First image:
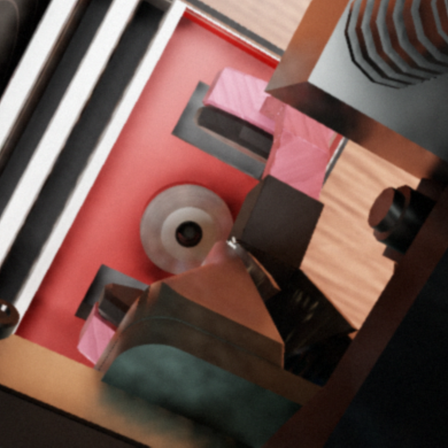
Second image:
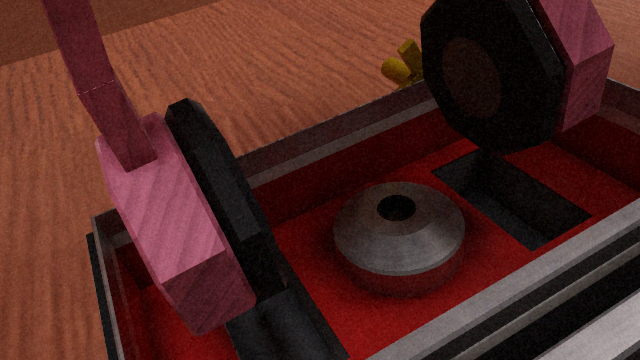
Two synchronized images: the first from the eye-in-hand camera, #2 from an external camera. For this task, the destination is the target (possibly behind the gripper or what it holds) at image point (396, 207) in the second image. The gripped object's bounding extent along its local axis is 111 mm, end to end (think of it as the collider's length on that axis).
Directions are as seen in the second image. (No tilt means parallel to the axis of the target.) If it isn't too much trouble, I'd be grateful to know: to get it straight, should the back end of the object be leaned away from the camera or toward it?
Away
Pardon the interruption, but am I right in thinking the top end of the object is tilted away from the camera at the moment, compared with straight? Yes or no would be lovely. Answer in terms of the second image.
No
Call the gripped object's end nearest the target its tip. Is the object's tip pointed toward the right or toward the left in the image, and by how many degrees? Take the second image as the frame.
Toward the right, 2°
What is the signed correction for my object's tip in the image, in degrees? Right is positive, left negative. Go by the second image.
-2°
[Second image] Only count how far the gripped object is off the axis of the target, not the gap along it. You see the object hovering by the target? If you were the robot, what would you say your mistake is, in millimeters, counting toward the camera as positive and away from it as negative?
+3.4 mm
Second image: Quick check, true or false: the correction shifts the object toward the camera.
False
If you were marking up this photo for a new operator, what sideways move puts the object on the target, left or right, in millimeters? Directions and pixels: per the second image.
Right, 5.8 mm
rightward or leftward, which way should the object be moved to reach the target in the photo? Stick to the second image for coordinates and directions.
rightward
